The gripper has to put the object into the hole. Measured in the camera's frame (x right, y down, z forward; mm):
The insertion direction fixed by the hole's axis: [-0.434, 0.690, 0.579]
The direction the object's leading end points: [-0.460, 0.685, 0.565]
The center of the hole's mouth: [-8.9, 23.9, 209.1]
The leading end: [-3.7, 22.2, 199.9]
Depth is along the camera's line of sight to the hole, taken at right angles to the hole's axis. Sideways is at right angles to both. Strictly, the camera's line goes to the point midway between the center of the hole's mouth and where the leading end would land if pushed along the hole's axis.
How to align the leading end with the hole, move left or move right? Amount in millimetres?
left, 4 mm

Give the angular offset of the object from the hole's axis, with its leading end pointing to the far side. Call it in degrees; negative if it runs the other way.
-1

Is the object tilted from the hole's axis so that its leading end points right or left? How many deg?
left, 1°

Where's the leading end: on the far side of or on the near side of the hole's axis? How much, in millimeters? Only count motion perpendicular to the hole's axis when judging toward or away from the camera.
near side, 5 mm
